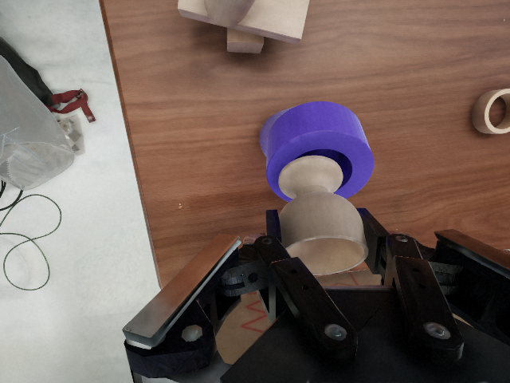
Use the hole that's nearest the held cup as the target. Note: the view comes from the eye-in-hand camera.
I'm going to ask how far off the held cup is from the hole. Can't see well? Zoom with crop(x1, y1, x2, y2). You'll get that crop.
crop(210, 120, 370, 280)
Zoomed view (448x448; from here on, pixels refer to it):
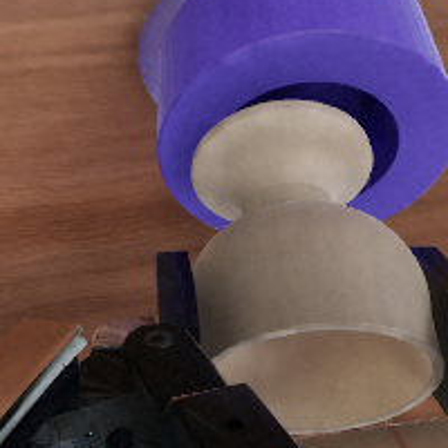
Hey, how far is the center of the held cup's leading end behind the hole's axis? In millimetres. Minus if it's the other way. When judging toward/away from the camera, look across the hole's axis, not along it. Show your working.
Leading end at (278, 160), hole at (304, 152)
Gap along the axis ≈ 4.3 mm
Pushed straight in, it lands at (277, 148)
Its miss has a component of 8.8 px toward the viewer
Scale that way ≈ 2.94 px/mm
Offset = 8.8 / 2.94 = 3.0 mm
Answer: -3.0
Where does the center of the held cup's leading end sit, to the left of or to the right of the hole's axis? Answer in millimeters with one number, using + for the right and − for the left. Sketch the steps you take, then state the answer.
Leading end at (278, 160), hole at (304, 152)
Gap along the axis ≈ 4.3 mm
Pushed straight in, it lands at (277, 148)
Its miss has a component of 26.3 px to the left
Scale that way ≈ 4.28 px/mm
Offset = 26.3 / 4.28 = 6.1 mm
Answer: -6.1
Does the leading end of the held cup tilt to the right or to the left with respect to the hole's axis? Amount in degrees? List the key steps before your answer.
Leading end at (278, 160)
50 mm back along its center line: (309, 350)
If it were straight, that would be at (304, 344)
The difference has a component of 3.5 px to the right
At about 5.29 px/mm, that's 3.5 / 5.29 = 0.7 mm
Its tail end leans asin(0.7 / 50) = 1° that way, so its leading end points to the left
Answer: 1° left
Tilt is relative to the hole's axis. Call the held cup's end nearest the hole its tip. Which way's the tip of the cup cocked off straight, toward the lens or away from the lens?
Toward
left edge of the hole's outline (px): (214, 167)
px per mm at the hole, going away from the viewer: 2.9
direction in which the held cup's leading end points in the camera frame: [0.01, -0.77, 0.63]
